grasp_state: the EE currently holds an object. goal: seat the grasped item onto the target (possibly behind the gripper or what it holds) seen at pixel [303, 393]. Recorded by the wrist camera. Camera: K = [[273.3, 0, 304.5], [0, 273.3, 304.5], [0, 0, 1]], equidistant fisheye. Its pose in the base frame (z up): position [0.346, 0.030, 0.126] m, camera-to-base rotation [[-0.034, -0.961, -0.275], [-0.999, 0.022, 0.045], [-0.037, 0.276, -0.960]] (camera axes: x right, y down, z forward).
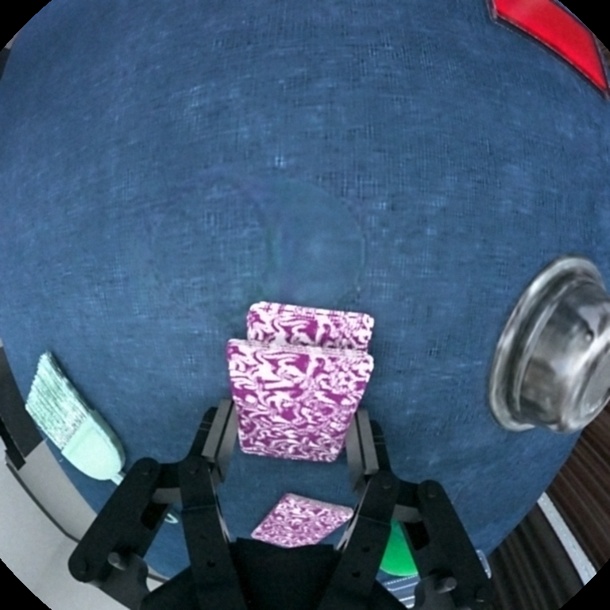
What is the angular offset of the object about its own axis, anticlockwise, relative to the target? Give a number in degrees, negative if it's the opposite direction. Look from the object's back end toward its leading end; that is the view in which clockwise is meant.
0

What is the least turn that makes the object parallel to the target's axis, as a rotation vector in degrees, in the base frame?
[1, 15, 0]

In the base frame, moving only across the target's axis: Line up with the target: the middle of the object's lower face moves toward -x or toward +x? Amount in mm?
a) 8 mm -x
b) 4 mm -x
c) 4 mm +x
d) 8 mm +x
c

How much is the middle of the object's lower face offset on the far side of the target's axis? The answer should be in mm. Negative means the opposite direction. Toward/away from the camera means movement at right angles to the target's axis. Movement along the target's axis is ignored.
4

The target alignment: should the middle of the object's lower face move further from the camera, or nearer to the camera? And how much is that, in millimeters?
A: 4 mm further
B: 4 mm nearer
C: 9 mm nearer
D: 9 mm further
B

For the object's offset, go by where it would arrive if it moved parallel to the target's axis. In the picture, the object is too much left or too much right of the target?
Too much left

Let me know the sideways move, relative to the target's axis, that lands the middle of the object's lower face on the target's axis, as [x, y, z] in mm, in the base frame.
[3.5, -4.7, 0.0]

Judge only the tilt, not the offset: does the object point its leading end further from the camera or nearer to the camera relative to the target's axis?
Nearer

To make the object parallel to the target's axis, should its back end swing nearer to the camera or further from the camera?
Nearer
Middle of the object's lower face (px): (293, 411)
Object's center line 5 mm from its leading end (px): (292, 419)
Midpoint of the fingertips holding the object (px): (292, 420)
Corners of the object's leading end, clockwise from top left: (226, 337), (370, 350), (336, 454), (244, 446)
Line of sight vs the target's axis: 35°
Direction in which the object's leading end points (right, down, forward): [0.05, -0.51, 0.86]
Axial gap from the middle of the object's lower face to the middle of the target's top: 11 mm
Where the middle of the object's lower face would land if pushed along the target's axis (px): (294, 398)
